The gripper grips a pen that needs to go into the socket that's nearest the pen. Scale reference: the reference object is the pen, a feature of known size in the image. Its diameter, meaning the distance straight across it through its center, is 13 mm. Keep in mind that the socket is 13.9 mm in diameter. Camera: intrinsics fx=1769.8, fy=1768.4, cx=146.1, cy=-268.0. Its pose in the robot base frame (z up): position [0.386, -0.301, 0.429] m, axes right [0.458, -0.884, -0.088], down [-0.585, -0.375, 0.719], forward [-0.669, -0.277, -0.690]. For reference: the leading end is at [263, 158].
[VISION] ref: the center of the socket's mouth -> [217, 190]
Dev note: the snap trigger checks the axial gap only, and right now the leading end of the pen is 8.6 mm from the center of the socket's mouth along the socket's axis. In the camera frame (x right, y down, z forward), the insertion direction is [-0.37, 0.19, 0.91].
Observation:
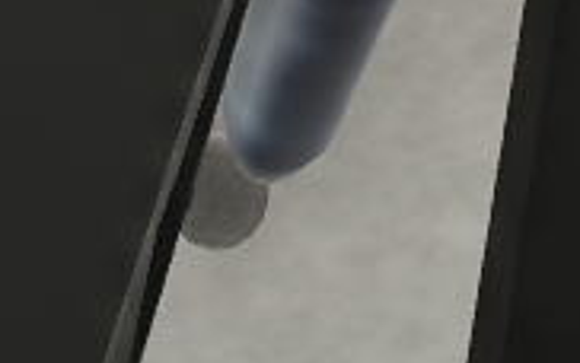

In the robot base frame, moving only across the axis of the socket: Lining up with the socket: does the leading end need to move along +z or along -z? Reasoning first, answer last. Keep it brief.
Move down in the image ≈ 4.3 mm, along [-0.45, -0.22, 0.87]
Move farther from the camera ≈ -1.8 mm, along [0.10, -0.97, -0.20]
z: 4.3 × 0.87 + -1.8 × -0.2 = 4.1 mm
Final answer: +z
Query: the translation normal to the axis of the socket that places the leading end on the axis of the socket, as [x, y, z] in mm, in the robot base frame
[-2.1, 0.8, 4.1]
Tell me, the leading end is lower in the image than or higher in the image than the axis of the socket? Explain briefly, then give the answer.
Leading end at [263, 158], socket at [217, 190]
Gap along the axis ≈ 8.6 mm
Pushed straight in, it lands at [233, 156]
Its miss has a component of 35.8 px up in the image
Scale that way ≈ 8.36 px/mm
Offset = 35.8 / 8.36 = 4.3 mm
Final answer: Higher
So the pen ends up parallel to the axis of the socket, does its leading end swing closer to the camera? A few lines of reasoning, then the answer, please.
Leading end at [263, 158]
30 mm back along its center line: [294, 69]
If it were straight, that would be at [387, 166]
The difference has a component of 83.8 px closer to the camera
At about 8.59 px/mm, that's 83.8 / 8.59 = 9.8 mm
Its rear end leans asin(9.8 / 30) = 19° that way, so its leading end points farther from the camera
Final answer: Yes
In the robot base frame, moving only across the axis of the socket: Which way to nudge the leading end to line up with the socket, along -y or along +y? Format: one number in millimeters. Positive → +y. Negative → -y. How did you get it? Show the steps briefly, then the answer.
Move down in the image ≈ 4.3 mm, along [-0.45, -0.22, 0.87]
Move farther from the camera ≈ -1.8 mm, along [0.10, -0.97, -0.20]
y: 4.3 × -0.22 + -1.8 × -0.97 = 0.8 mm
Final answer: +0.8
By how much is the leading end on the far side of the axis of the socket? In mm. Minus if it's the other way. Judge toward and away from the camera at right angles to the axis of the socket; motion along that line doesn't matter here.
+1.8
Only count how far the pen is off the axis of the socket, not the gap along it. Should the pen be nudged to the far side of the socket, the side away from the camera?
No
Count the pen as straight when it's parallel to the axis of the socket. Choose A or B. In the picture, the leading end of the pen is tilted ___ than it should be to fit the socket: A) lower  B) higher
A
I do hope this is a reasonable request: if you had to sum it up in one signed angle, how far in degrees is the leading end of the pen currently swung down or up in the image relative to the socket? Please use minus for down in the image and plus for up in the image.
-17°
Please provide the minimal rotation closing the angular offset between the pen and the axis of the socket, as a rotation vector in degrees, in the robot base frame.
[10, -13, -20]
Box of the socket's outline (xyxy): [164, 132, 268, 249]
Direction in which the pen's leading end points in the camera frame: [-0.05, 0.52, 0.86]
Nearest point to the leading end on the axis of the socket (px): [246, 194]
